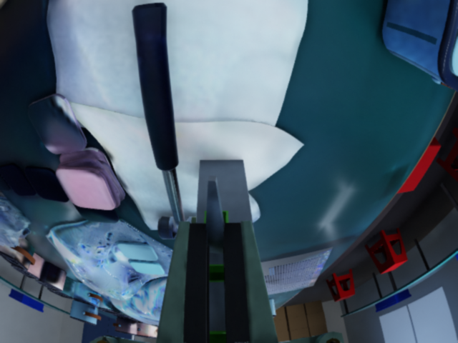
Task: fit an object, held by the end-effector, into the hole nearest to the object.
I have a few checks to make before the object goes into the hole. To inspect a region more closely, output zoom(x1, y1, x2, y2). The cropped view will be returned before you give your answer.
zoom(180, 220, 280, 320)
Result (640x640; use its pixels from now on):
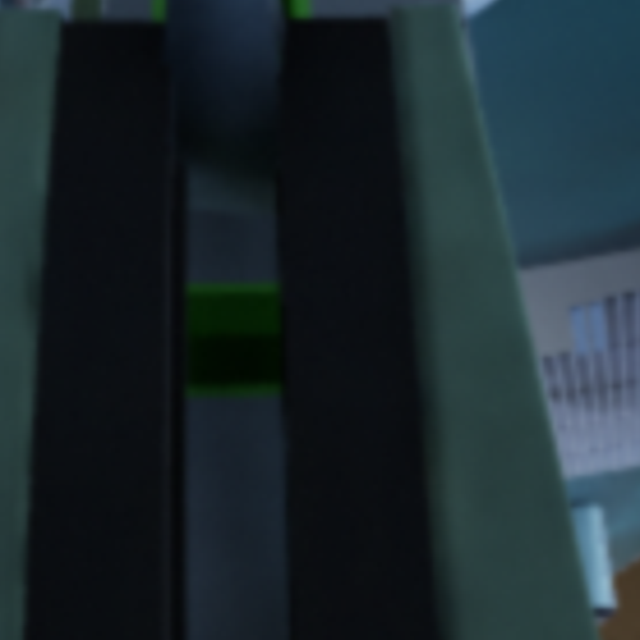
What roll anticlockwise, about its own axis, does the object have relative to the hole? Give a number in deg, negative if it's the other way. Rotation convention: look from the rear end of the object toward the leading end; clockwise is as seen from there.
-7
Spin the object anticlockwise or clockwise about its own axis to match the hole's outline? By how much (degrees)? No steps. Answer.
7° anticlockwise
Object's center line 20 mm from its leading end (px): (229, 98)
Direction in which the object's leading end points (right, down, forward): [-0.02, 0.66, 0.75]
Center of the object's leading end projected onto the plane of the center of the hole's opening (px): (238, 294)
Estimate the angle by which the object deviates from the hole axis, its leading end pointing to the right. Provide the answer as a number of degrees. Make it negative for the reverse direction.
1
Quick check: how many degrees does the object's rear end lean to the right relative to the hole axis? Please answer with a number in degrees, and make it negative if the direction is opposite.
-1
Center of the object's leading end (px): (235, 192)
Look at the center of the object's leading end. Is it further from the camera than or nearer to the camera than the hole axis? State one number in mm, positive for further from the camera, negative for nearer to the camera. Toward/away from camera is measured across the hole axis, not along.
4.8
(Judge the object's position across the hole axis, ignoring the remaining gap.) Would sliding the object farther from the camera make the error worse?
Yes
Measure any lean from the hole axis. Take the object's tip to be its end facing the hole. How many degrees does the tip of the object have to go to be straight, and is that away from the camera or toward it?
6°, toward the camera
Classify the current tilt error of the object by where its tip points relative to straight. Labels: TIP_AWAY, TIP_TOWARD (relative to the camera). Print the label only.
TIP_AWAY
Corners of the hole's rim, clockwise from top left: (165, 293), (313, 290), (318, 383), (166, 386)
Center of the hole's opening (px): (241, 338)
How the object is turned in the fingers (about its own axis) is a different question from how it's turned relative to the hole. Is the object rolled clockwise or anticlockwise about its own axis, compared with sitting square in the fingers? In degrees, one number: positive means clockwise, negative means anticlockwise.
6
